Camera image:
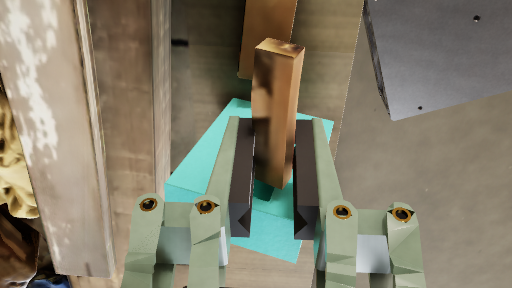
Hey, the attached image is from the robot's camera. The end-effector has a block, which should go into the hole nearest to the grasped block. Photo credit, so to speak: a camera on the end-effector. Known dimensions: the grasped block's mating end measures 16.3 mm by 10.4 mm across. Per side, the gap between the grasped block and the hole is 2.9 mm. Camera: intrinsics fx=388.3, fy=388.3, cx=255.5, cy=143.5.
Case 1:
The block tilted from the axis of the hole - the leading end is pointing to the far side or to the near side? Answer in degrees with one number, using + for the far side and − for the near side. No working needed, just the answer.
8

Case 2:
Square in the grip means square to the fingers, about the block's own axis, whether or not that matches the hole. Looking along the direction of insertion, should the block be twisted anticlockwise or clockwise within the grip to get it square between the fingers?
anticlockwise

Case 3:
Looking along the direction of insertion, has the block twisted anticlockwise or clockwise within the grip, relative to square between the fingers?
clockwise

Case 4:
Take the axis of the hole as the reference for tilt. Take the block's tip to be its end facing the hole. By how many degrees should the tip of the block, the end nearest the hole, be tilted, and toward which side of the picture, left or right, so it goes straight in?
5° to the left

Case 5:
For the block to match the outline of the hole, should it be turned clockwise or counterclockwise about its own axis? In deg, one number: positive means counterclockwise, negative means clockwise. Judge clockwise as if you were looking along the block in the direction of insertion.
14
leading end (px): (272, 178)
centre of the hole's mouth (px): (252, 185)
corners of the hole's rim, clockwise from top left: (236, 171), (277, 182), (268, 202), (225, 189)
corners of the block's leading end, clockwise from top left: (264, 166), (292, 178), (282, 191), (253, 178)
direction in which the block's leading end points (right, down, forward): [0.00, 0.75, 0.67]
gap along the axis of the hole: 6 mm
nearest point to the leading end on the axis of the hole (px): (253, 177)
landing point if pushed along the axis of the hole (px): (271, 187)
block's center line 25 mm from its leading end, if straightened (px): (279, 136)
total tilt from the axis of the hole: 9°
